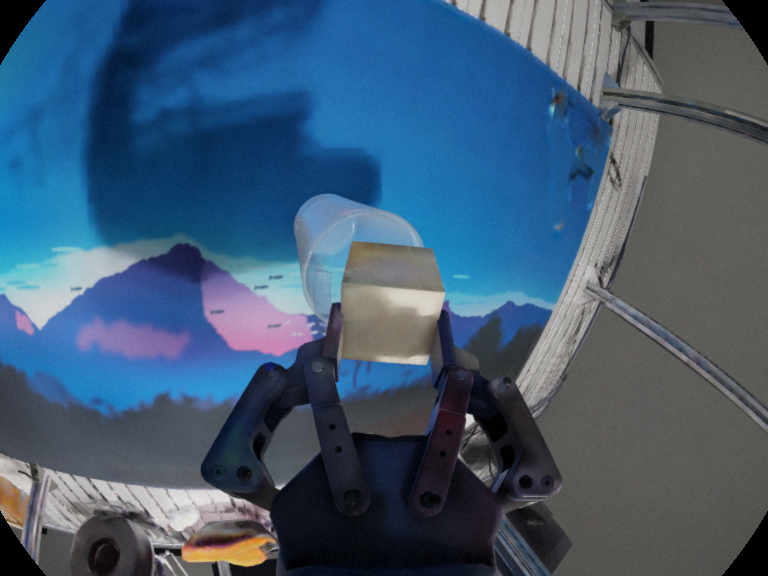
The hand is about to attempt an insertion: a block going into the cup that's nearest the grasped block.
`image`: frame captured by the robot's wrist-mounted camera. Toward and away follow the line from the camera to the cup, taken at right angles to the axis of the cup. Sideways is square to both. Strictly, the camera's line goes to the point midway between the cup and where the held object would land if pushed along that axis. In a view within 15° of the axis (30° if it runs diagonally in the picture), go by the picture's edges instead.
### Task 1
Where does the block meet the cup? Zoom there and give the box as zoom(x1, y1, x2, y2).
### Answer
zoom(280, 130, 530, 380)
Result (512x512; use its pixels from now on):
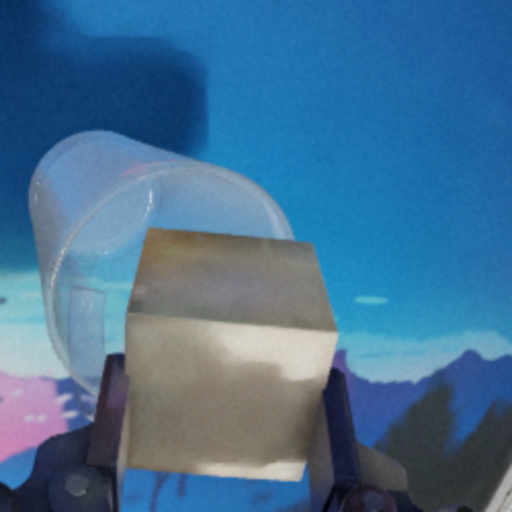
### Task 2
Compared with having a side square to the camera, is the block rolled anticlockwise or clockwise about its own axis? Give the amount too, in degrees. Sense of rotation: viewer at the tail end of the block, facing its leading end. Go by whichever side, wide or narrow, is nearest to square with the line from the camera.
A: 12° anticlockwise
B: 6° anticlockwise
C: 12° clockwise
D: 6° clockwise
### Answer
D
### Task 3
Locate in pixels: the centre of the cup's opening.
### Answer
[181, 298]
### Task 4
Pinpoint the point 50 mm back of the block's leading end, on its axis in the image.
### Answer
[222, 406]
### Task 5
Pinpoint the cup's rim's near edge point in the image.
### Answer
[98, 209]
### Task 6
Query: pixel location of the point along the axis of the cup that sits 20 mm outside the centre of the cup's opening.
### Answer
[204, 325]
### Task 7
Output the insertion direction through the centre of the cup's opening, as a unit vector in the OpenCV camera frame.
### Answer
[-0.39, -0.45, 0.80]
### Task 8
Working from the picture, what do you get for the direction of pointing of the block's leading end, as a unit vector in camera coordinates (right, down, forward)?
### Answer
[0.01, -0.53, 0.85]
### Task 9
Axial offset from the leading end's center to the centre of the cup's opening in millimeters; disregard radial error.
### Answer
13 mm
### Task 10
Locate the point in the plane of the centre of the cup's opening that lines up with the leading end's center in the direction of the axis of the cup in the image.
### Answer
[206, 289]
